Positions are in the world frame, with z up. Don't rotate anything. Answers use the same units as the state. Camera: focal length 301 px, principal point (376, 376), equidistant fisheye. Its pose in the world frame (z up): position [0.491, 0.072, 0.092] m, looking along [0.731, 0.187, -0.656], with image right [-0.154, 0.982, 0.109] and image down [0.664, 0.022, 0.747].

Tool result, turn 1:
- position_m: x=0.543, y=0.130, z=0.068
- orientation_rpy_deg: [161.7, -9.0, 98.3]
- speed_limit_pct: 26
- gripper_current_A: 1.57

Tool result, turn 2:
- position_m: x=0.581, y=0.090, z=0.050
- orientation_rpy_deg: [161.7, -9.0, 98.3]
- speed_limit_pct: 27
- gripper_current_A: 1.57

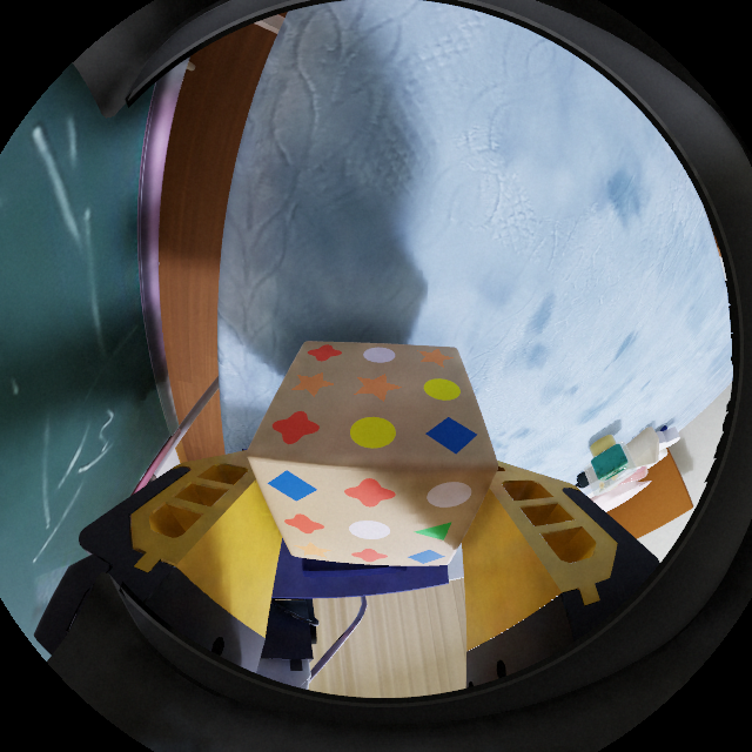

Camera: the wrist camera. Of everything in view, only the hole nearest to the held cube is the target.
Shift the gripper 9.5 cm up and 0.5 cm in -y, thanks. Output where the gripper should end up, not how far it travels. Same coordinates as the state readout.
x=0.581, y=0.085, z=0.145
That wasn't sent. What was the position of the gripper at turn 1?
x=0.543, y=0.130, z=0.068
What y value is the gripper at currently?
0.090
